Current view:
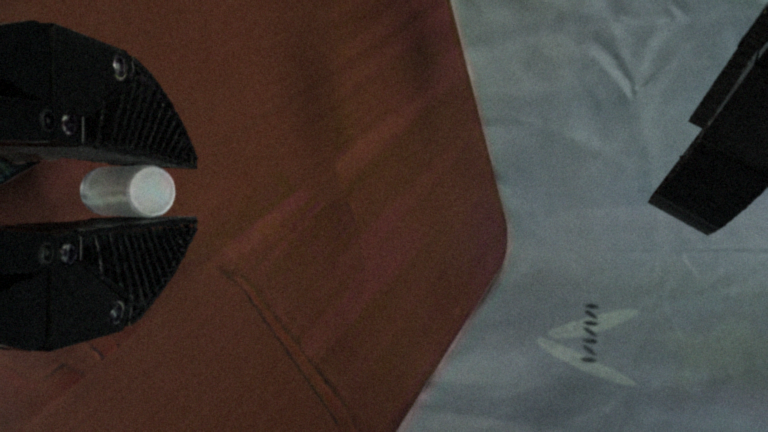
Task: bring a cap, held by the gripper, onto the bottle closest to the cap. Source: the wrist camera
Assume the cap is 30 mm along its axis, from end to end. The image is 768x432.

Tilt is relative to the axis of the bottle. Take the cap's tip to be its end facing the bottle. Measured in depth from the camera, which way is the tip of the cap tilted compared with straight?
Away from the camera
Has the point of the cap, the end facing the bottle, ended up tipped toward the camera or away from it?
Away from it
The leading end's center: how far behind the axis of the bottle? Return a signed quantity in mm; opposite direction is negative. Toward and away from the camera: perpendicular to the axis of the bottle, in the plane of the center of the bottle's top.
+4.9
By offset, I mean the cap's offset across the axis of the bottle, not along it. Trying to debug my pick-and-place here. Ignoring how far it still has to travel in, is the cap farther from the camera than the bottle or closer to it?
Farther
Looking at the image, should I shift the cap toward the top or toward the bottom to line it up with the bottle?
Shift it toward the top of the image.
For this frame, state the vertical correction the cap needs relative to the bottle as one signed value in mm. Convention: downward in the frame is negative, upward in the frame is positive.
+17.0 mm
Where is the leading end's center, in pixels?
(105, 191)
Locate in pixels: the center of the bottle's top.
(50, 143)
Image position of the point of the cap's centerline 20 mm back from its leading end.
(136, 191)
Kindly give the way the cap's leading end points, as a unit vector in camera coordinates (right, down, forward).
[-0.78, -0.03, 0.63]
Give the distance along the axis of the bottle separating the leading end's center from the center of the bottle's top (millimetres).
23.9
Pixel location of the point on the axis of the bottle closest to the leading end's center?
(85, 139)
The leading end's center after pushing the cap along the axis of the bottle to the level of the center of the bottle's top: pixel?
(70, 191)
